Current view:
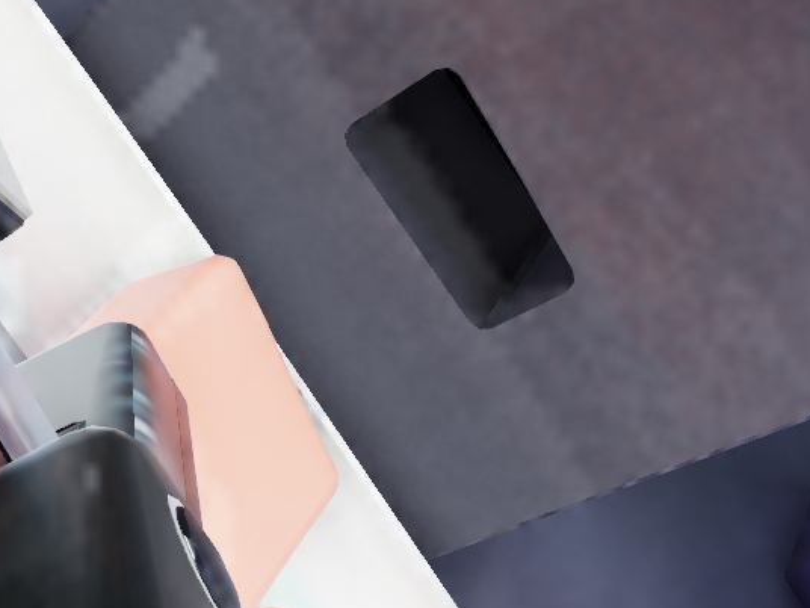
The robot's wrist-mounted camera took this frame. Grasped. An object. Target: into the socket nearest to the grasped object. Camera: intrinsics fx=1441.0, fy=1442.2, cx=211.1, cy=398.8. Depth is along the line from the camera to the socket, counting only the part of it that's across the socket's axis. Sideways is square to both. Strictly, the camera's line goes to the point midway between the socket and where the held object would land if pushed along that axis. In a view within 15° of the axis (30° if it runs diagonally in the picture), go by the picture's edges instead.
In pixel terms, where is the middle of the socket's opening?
(463, 204)
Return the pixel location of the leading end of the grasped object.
(243, 378)
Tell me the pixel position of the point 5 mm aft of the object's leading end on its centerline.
(215, 413)
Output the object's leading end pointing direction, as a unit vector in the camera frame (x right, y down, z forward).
[0.46, -0.55, 0.70]
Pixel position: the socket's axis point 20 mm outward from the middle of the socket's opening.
(388, 299)
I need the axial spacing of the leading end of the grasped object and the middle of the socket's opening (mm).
31 mm
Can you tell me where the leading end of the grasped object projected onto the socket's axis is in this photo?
(339, 362)
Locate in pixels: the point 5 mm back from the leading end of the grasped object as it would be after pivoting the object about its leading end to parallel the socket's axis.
(216, 409)
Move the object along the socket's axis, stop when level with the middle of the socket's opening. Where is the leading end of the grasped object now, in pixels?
(379, 223)
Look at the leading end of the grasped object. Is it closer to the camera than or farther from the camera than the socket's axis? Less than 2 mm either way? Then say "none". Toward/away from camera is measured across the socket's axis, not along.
Farther
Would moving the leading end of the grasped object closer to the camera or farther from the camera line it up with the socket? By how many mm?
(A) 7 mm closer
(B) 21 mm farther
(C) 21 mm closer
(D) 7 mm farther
A
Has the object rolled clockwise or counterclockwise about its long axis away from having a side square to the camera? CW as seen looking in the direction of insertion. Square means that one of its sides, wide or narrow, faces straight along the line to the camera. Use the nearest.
Clockwise
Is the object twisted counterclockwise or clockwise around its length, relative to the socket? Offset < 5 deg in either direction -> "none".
Clockwise
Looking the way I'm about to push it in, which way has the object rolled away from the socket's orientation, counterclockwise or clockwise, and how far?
Clockwise, 11°.
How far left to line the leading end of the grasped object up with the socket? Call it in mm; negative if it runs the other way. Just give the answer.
-5
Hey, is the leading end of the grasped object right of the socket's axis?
No
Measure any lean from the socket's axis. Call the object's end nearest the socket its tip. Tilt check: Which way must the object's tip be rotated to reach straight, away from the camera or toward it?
The tip must be rotated 4° away from the camera.
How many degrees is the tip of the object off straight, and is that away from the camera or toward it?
4°, toward the camera
